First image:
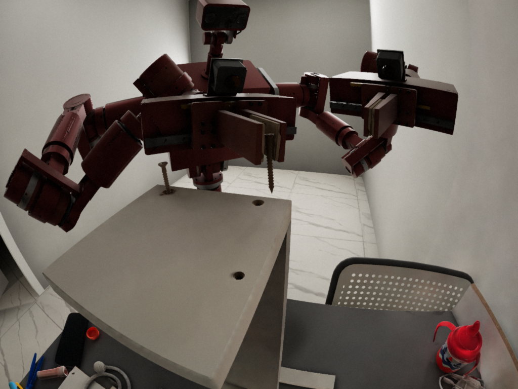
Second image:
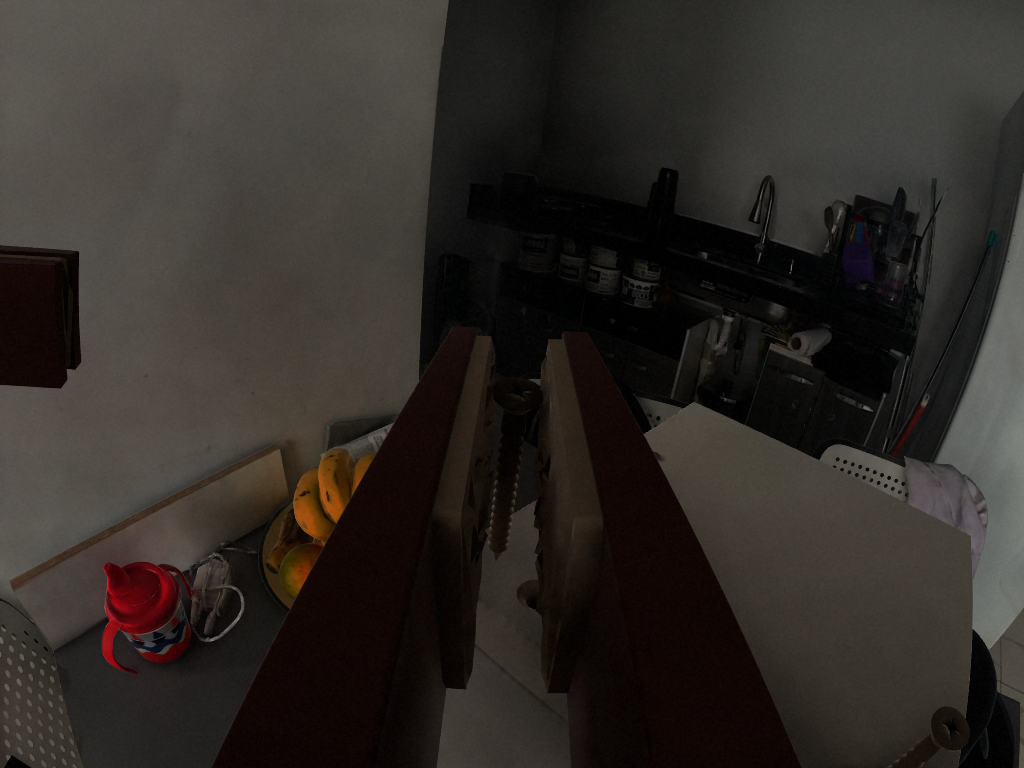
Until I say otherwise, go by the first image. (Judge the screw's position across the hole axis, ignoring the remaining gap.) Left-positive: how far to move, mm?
8.6 mm

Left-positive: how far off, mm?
-8.6 mm

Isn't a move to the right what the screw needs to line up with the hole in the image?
No

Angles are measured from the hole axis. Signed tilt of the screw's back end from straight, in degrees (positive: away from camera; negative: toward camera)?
+6°

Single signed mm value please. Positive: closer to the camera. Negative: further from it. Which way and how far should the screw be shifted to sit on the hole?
1.0

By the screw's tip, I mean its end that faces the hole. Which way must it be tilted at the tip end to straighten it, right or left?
left

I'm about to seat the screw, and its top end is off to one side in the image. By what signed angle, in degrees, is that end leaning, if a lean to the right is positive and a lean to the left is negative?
-3°
